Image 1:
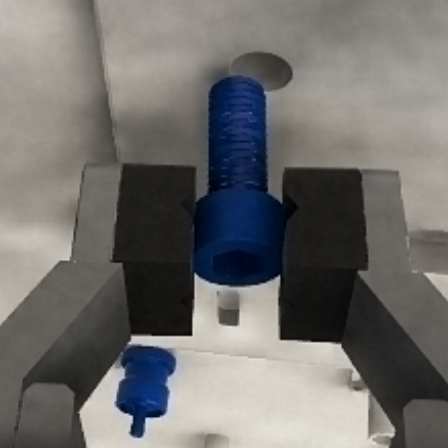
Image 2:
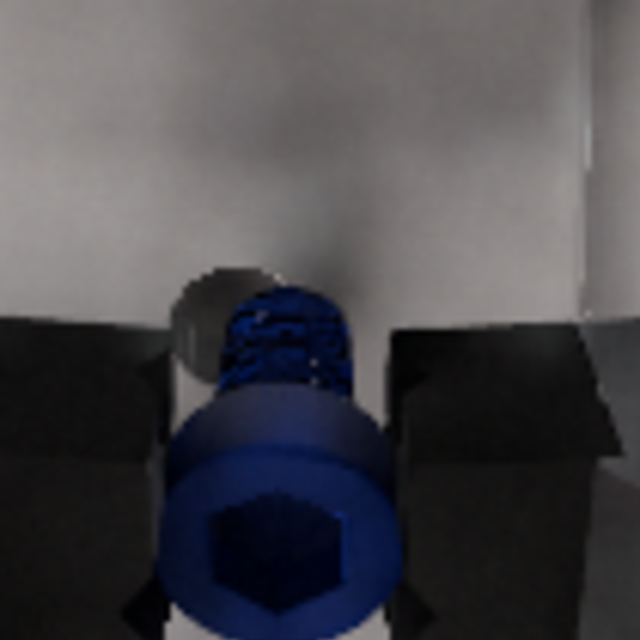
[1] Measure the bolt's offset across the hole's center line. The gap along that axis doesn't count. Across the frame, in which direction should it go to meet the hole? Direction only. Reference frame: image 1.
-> right
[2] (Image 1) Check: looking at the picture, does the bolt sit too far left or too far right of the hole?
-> Too far left
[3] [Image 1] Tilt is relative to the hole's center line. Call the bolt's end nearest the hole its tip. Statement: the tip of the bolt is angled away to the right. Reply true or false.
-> false
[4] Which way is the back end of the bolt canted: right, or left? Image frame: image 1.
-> It's canted right.
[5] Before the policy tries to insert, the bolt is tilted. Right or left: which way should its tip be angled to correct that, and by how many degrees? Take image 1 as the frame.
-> Right, 6 degrees
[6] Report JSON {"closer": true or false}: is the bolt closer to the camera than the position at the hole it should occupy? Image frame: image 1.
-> {"closer": false}
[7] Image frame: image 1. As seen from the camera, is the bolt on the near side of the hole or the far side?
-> far
